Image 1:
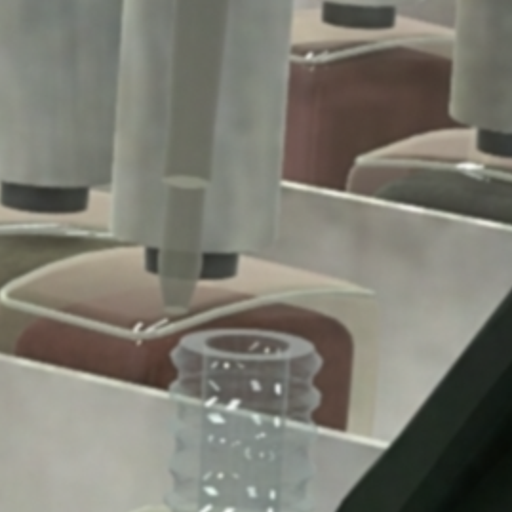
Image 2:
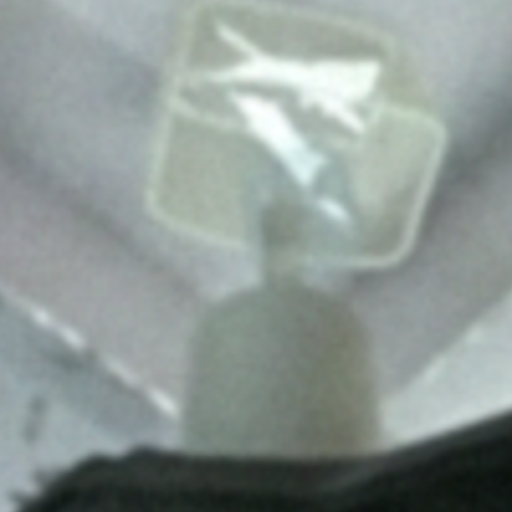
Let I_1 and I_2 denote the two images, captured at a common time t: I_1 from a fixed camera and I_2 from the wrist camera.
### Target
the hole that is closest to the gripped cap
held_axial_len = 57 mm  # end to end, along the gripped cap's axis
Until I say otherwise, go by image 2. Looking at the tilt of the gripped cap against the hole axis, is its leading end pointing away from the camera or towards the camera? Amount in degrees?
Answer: 1.4 degrees towards
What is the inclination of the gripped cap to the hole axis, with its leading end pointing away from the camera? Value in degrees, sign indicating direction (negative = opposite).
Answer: -1.4
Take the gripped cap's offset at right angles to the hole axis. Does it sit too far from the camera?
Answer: No.
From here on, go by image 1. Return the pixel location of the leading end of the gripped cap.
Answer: (175, 310)
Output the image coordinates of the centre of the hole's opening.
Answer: (247, 344)
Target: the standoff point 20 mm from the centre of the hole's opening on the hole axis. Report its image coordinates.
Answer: (260, 85)
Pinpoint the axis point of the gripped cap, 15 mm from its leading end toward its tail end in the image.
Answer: (192, 117)
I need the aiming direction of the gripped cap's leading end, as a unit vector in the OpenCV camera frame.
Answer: [-0.08, 0.96, 0.28]
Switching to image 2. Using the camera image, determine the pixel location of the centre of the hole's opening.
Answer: (303, 243)
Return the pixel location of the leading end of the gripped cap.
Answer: (284, 205)
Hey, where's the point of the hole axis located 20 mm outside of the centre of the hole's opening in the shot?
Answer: (316, 350)
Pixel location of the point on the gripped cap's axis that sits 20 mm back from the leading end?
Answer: (281, 317)
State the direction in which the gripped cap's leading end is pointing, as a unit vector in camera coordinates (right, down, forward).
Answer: [0.06, -0.56, 0.83]
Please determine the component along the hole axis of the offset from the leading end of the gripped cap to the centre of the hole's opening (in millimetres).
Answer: 3.0
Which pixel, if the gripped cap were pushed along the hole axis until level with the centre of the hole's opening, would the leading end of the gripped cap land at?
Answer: (282, 191)
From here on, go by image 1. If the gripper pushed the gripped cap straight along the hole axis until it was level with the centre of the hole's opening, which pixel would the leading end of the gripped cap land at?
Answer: (174, 348)
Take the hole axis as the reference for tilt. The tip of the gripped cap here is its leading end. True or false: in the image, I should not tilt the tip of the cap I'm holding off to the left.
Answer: True
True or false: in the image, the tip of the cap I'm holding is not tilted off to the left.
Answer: False
